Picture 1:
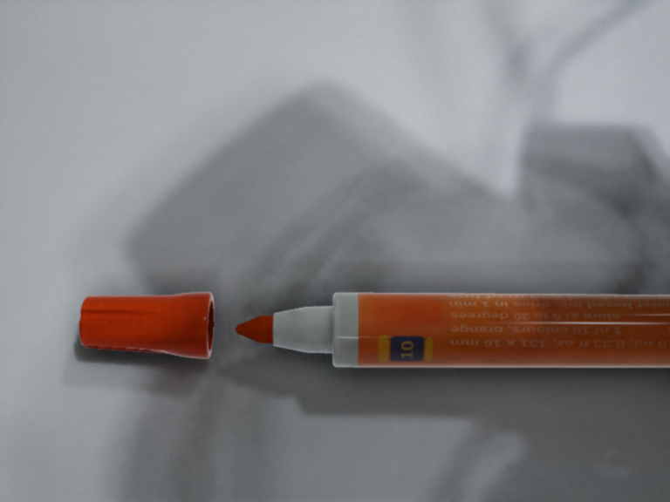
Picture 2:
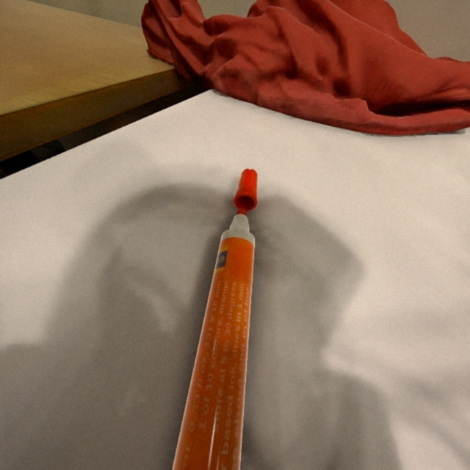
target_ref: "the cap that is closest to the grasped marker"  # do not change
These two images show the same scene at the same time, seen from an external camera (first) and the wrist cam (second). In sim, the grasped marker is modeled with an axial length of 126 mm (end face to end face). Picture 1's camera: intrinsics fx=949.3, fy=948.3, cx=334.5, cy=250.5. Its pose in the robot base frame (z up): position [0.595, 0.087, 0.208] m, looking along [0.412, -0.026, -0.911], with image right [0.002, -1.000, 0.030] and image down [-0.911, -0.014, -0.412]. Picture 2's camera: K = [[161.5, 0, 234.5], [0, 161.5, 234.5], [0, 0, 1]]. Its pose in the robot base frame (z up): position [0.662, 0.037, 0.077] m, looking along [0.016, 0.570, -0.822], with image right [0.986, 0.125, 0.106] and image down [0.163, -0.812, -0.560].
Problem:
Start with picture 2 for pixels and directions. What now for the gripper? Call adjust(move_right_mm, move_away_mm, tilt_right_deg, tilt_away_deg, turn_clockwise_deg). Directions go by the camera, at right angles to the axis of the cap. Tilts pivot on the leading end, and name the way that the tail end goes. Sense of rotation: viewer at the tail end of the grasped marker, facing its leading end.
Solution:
adjust(1.2, 1.5, -1, 2, 0)
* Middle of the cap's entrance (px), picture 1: (210, 325)
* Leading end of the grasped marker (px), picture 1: (234, 329)
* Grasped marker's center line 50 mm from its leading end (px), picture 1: (461, 330)
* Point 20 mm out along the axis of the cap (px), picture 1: (300, 328)
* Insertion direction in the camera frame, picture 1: [-1.00, -0.03, -0.02]
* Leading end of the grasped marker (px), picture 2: (242, 207)
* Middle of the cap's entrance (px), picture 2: (245, 203)
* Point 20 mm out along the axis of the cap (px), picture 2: (241, 229)
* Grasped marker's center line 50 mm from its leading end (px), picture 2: (230, 297)
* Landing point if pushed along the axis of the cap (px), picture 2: (243, 201)
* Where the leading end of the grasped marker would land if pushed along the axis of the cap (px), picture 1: (209, 328)
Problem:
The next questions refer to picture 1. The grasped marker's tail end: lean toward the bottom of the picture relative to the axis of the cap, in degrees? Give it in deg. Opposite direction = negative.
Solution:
-1.4
